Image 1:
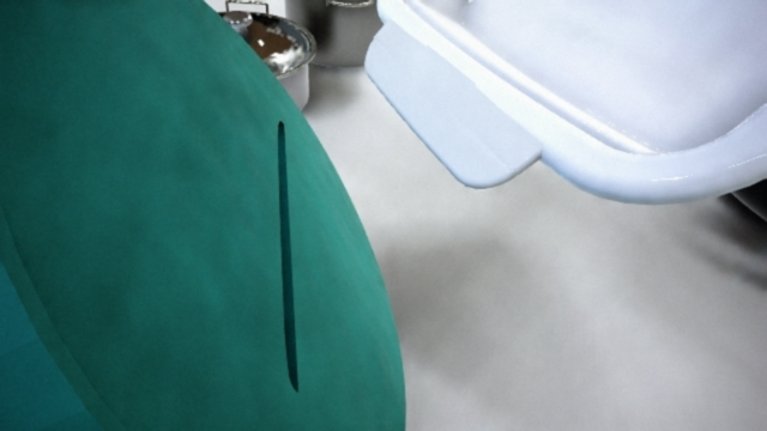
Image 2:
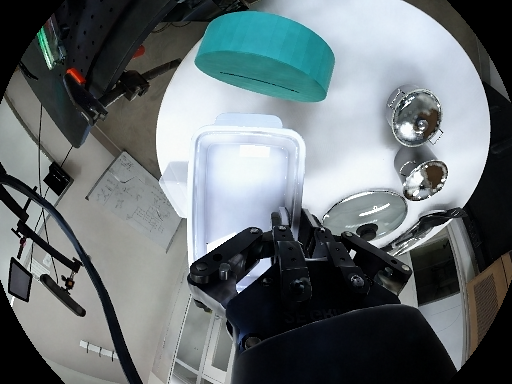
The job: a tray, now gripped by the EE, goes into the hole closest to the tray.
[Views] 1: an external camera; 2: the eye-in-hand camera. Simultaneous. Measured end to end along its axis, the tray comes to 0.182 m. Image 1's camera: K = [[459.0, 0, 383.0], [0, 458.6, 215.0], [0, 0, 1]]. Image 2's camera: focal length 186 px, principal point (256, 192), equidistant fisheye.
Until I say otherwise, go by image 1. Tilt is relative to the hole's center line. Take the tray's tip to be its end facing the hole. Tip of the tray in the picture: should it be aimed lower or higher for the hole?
higher
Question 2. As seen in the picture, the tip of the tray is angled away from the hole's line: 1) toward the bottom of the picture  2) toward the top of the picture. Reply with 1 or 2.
1
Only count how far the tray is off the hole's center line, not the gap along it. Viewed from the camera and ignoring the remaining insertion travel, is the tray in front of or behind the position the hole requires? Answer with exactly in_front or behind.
in_front
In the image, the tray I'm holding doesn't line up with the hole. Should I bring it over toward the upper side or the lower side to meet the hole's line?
lower
